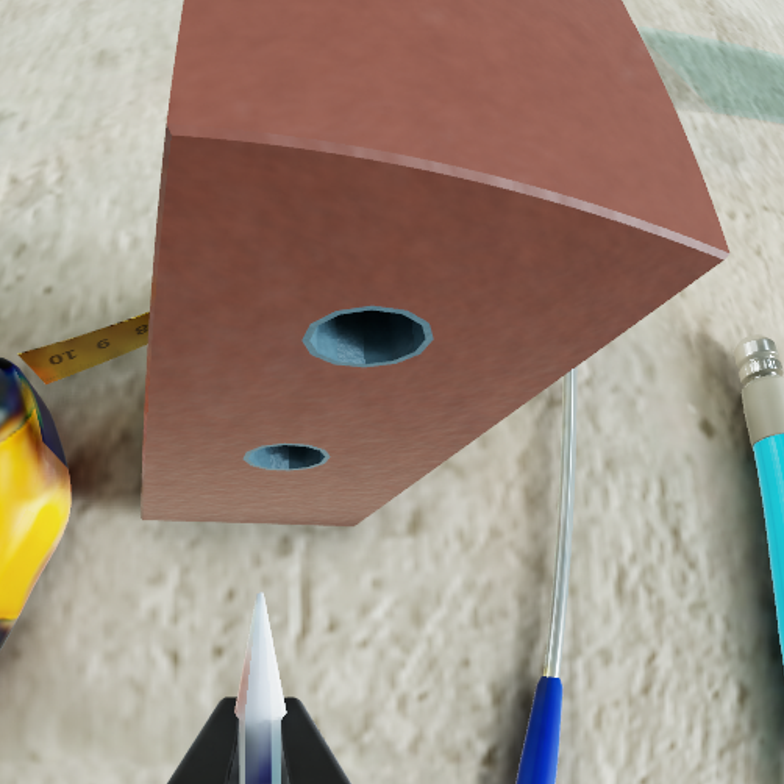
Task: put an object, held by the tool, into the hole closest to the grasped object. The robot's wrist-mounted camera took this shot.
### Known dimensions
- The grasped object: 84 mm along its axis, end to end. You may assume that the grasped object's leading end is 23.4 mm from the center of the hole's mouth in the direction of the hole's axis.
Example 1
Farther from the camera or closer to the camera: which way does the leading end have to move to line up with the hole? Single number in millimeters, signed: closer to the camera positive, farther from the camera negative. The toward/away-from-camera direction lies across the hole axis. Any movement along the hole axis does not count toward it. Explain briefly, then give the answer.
Leading end at (260, 593), hole at (286, 457)
Gap along the axis ≈ 23.4 mm
Pushed straight in, it lands at (259, 443)
Its miss has a component of 14.9 px closer to the camera
Scale that way ≈ 2.02 px/mm
Offset = 14.9 / 2.02 = 7.4 mm
=> -7.4
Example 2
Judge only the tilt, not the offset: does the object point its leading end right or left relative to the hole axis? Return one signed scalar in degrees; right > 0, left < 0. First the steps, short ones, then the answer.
Leading end at (260, 593)
20 mm back along its center line: (260, 728)
If it were straight, that would be at (261, 728)
The difference has a component of 1.5 px left
At about 6.84 px/mm, that's 1.5 / 6.84 = 0.2 mm
Its rear end leans asin(0.2 / 20) = 1° that way, so its leading end points right
=> 1
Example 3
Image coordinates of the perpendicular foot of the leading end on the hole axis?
(288, 598)
